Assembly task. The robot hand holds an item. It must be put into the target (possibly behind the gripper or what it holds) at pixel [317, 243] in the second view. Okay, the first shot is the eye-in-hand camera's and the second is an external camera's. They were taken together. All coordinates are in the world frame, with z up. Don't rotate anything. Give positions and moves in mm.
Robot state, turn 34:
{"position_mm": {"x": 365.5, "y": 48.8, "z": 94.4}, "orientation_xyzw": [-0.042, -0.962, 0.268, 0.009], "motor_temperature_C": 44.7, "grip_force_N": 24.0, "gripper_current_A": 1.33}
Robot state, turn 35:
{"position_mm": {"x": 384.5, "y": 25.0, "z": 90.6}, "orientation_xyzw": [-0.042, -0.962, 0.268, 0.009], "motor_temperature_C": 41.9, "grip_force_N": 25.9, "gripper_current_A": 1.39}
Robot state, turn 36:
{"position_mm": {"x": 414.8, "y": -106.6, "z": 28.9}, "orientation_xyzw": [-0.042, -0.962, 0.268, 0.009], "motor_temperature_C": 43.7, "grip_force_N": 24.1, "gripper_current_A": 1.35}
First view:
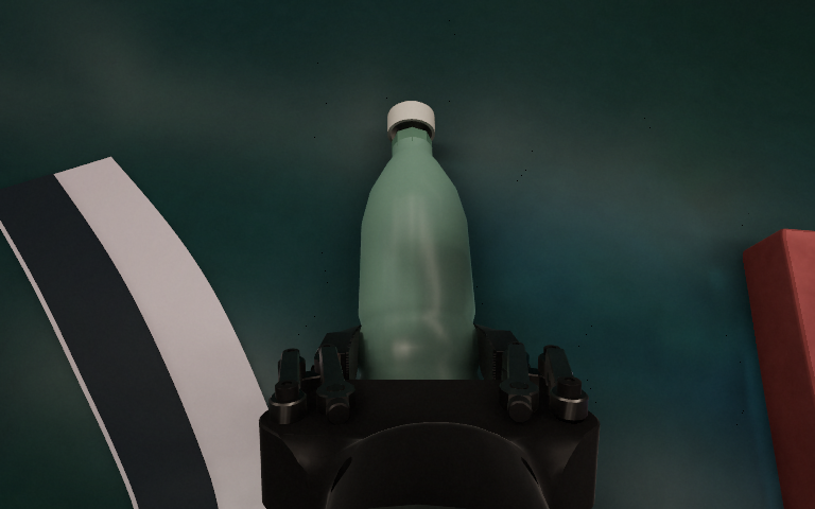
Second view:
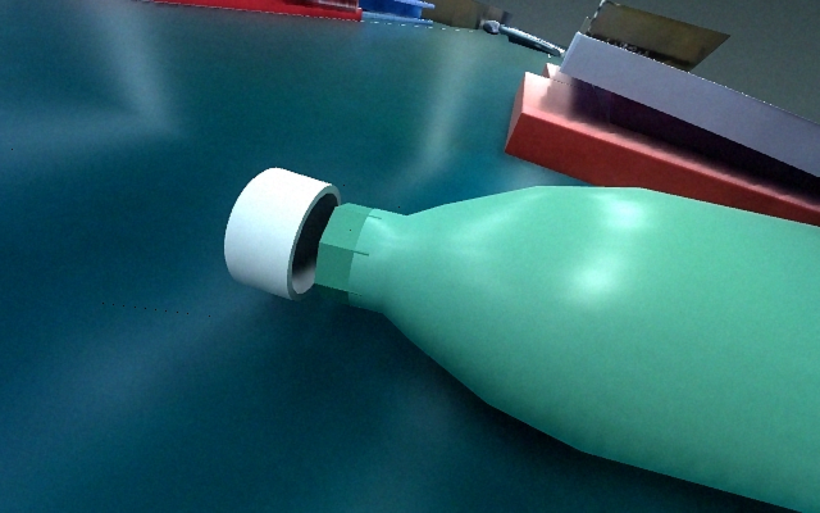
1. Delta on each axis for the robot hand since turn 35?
{"x": 30.3, "y": -131.6, "z": -61.7}

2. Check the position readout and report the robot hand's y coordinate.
-106.6 mm

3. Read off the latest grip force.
24.1 N
